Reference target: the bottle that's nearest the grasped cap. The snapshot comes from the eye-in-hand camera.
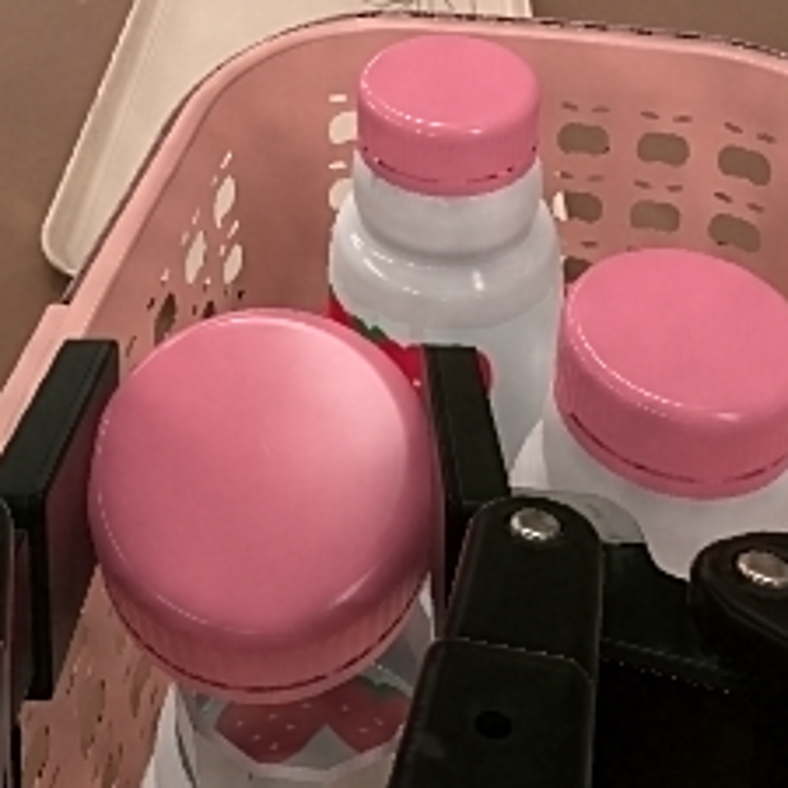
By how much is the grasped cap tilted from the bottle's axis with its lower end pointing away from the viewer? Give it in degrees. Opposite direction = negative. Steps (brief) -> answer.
Lower end at [266, 519]
10 mm back along its center line: [263, 479]
If it were straight, that would be at [262, 460]
The difference has a component of 16.8 px toward the viewer
At about 7.08 px/mm, that's 16.8 / 7.08 = 2.4 mm
Its tail end leans asin(2.4 / 10) = 14° that way, so its lower end points away from the viewer
Answer: 14
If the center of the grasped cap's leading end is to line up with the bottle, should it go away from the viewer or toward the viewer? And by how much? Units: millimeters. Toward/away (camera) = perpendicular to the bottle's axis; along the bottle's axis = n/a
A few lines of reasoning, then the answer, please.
Lower end at [266, 519], bottle at [307, 639]
Gap along the axis ≈ 19.6 mm
Pushed straight on, it lands at [274, 624]
Its miss has a component of 18.5 px away from the viewer
Scale that way ≈ 7.4 px/mm
Offset = 18.5 / 7.4 = 2.5 mm
Answer: Toward, 2.5 mm
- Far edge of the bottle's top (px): [298, 522]
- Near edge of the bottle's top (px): [317, 782]
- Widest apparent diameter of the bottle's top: 274 px
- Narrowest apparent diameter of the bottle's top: 256 px
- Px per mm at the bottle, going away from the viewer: 7.5
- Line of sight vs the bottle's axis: 34 deg
